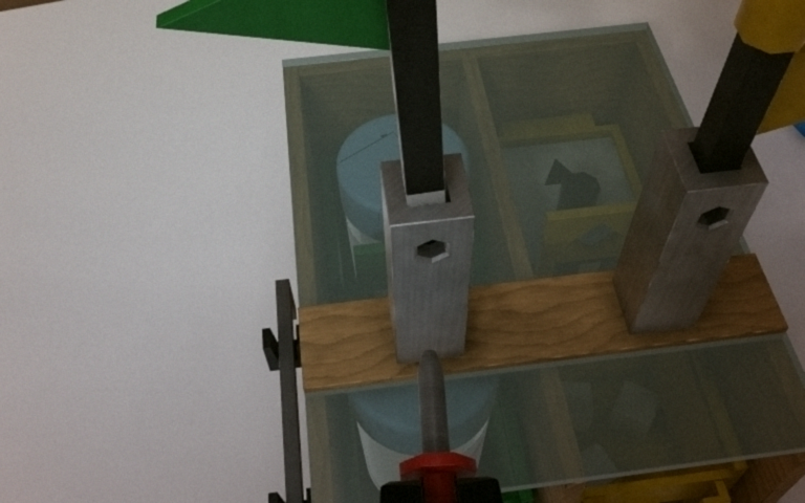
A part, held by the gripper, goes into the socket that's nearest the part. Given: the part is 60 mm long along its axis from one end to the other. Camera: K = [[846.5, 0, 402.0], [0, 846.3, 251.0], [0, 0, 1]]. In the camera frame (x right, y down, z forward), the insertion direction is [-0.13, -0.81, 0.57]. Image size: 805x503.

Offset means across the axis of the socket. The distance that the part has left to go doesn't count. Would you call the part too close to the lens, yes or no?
No
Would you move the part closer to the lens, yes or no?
Yes
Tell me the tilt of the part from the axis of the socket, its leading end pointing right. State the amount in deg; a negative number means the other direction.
5
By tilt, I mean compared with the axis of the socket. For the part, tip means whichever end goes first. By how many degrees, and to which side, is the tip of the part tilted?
5° to the right
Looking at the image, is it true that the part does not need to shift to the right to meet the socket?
No
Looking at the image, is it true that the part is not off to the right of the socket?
Yes
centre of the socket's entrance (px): (432, 251)
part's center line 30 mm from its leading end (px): (438, 479)
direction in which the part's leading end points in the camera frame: [-0.05, -0.83, 0.56]
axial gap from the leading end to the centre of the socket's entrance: 24 mm
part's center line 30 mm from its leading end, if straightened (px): (449, 477)
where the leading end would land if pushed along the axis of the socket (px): (414, 266)
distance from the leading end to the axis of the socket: 7 mm
